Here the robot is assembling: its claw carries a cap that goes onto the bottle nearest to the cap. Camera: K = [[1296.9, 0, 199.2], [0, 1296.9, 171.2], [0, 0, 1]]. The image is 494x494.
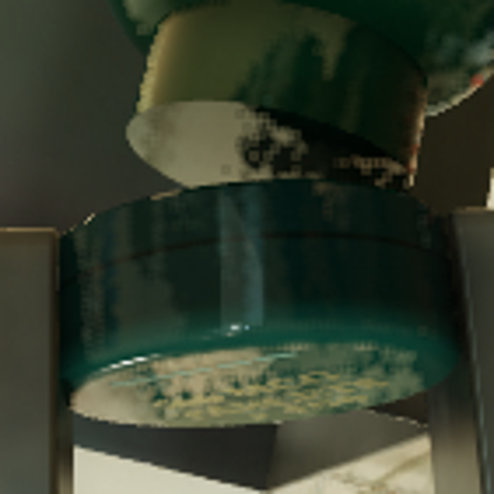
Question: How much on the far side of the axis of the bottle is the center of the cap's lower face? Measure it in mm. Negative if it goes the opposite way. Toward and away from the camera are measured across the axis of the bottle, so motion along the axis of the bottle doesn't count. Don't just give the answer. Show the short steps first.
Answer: Leading end at (245, 249), bottle at (266, 164)
Gap along the axis ≈ 10.8 mm
Pushed straight on, it lands at (267, 150)
Its miss has a component of 13.8 px towards the camera
Scale that way ≈ 3.39 px/mm
Offset = 13.8 / 3.39 = 4.1 mm
Answer: -4.1

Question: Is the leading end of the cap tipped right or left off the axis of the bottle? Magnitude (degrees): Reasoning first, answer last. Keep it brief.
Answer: Leading end at (245, 249)
10 mm back along its center line: (254, 347)
If it were straight, that would be at (224, 345)
The difference has a component of 29.8 px right
At about 10.33 px/mm, that's 29.8 / 10.33 = 2.9 mm
Its rear end leans asin(2.9 / 10) = 17° that way, so its leading end points left
Answer: 17 deg left

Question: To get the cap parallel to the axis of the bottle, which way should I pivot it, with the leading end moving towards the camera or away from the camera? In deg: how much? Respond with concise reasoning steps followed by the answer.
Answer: If it were straight, the cap would be seen about 74° from end-on
It's seen about 72° from end-on
Its rear end leans 74 - 72 = 2° towards the camera, so its leading end points away from the camera
Answer: 2 deg towards
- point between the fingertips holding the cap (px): (249, 239)
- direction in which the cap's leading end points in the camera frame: [-0.07, -0.93, 0.36]
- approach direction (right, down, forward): [0.22, -0.92, 0.33]
